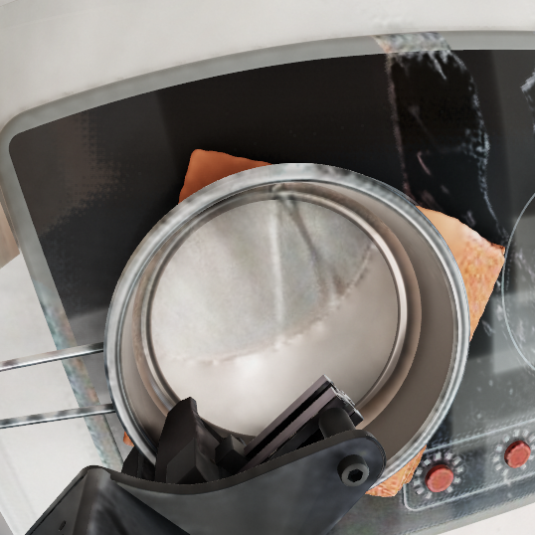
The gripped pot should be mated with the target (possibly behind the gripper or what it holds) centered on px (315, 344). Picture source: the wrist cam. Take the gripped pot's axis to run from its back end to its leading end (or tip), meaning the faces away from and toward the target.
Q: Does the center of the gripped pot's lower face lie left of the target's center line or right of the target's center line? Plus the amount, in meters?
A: Left, 0.0127 m
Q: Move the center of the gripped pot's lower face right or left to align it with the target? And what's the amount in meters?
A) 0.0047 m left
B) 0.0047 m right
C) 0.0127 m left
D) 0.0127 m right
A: D
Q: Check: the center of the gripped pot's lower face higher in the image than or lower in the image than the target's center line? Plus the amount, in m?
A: Higher, 0.0076 m
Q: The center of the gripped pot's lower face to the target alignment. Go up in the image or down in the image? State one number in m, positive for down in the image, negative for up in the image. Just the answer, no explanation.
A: 0.0076
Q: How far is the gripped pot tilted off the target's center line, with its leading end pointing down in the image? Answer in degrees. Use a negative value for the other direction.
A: 1
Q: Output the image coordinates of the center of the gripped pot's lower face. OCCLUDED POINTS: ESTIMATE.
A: (278, 325)
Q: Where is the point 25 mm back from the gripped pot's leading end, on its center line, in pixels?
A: (295, 354)
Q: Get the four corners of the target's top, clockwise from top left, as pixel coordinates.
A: (193, 132), (509, 242), (396, 502), (117, 455)
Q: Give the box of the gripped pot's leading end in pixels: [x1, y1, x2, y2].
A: [138, 186, 408, 446]
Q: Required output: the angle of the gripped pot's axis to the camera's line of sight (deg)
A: 21°
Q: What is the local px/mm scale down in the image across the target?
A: 2.9
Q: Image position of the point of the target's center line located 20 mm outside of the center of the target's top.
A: (332, 369)
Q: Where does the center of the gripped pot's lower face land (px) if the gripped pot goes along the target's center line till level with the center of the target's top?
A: (277, 322)
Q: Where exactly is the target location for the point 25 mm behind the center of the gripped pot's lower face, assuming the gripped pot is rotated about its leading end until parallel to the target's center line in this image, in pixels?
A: (296, 355)
